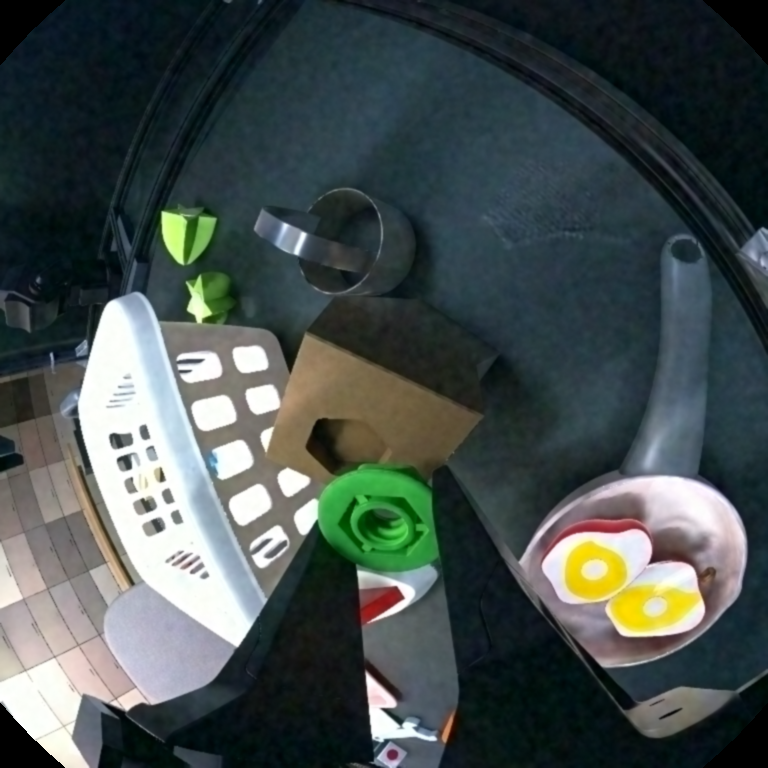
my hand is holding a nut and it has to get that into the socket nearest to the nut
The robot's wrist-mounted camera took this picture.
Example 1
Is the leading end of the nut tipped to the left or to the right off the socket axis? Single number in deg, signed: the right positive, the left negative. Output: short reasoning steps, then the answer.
Leading end at [390, 500]
10 mm back along its center line: [383, 523]
If it were straight, that would be at [385, 529]
The difference has a component of 3.3 px to the left
At about 3.89 px/mm, that's 3.3 / 3.89 = 0.8 mm
Its rear end leans asin(0.8 / 10) = 5° that way, so its leading end points to the right
So: 5
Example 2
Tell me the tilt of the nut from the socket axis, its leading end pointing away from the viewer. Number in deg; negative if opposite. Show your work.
If it were straight, the nut would be seen about 53° from end-on
It's seen about 38° from end-on
Its rear end leans 53 - 38 = 15° toward the viewer, so its leading end points away from the viewer
So: 15
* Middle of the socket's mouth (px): [347, 450]
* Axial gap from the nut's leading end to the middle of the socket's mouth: 17.2 mm
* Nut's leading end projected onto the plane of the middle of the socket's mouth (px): [397, 457]
